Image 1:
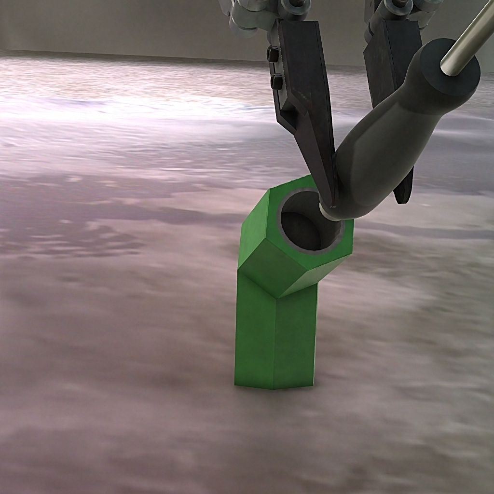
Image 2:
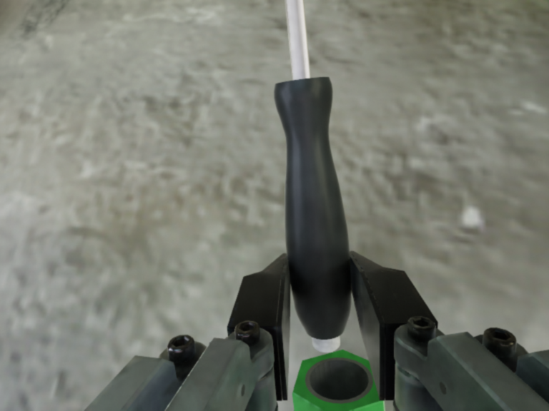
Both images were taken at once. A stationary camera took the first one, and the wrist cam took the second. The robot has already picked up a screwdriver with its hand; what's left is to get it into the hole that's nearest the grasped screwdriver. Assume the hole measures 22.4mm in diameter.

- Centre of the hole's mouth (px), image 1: (311, 220)
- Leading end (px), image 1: (333, 207)
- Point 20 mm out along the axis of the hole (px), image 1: (328, 201)
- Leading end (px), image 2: (326, 344)
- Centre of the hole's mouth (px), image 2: (338, 378)
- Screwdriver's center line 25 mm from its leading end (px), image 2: (320, 285)
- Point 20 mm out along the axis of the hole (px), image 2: (334, 332)
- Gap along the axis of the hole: 15 mm
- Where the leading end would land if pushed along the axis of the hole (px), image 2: (329, 378)
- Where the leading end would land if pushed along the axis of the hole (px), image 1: (319, 221)
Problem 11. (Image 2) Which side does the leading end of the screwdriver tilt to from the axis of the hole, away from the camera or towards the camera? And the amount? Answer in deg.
3° away
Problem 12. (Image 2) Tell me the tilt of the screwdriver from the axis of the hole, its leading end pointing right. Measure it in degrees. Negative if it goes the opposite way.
0
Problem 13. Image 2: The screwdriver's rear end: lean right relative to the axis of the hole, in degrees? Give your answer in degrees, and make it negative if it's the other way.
0
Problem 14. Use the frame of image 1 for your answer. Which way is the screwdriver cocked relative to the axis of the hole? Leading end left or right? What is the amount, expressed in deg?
0°
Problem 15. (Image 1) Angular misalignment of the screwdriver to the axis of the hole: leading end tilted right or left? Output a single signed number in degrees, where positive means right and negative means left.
0
